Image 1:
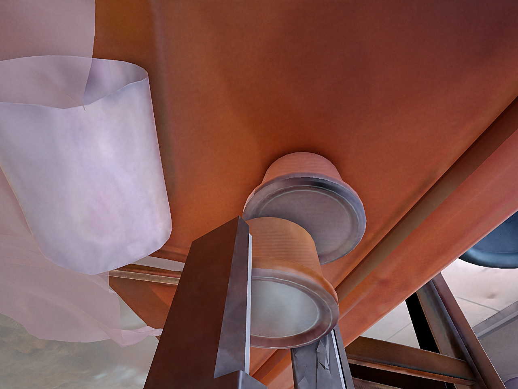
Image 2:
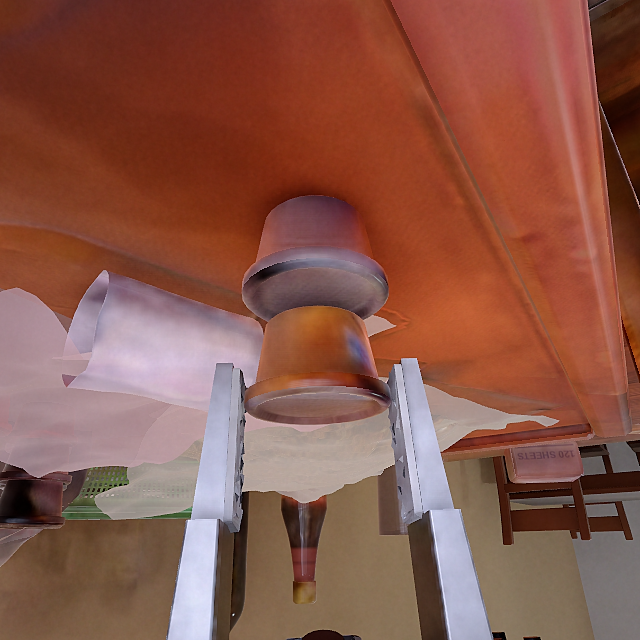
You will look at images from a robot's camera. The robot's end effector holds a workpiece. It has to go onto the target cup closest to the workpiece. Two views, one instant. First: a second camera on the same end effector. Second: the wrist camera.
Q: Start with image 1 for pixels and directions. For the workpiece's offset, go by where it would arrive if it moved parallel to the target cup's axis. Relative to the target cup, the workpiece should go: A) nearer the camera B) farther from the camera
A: A
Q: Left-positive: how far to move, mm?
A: -10.5 mm
